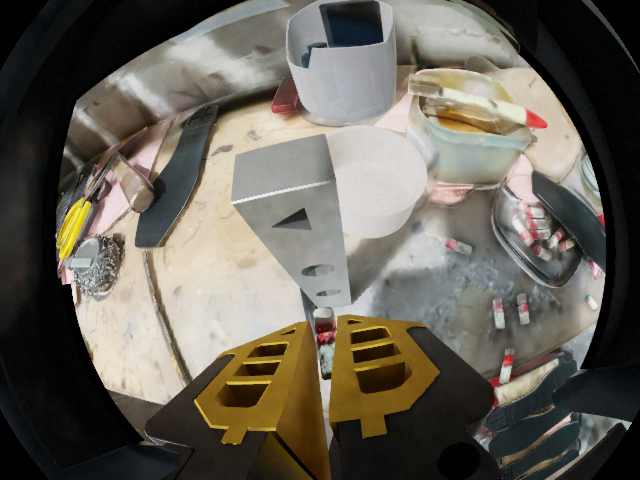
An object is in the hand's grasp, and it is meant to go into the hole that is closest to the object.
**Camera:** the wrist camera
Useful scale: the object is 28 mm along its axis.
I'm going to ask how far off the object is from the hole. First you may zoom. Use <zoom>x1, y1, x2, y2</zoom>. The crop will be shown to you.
<zoom>220, 240, 390, 410</zoom>
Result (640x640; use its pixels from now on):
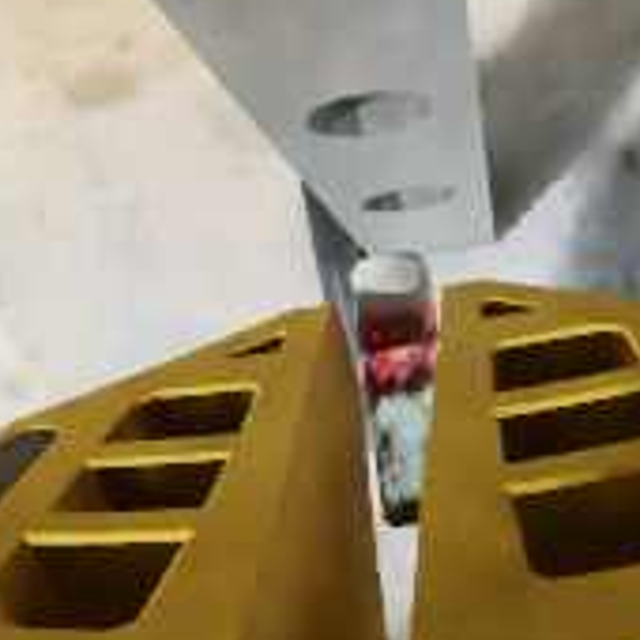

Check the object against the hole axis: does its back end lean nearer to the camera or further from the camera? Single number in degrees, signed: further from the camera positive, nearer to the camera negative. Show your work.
If it were straight, the object would be seen about 80° from end-on
It's seen about 75° from end-on
Its back end leans 80 - 75 = 5° nearer to the camera, so its leading end points further from the camera
Answer: -5
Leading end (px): (389, 261)
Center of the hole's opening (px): (369, 115)
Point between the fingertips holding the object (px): (398, 325)
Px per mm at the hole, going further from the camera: 3.0
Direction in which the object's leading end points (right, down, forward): [-0.12, -0.85, 0.52]

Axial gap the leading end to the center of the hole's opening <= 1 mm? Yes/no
No
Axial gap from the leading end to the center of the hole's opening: 15.5 mm
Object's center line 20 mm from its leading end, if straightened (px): (416, 444)
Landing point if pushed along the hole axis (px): (370, 126)
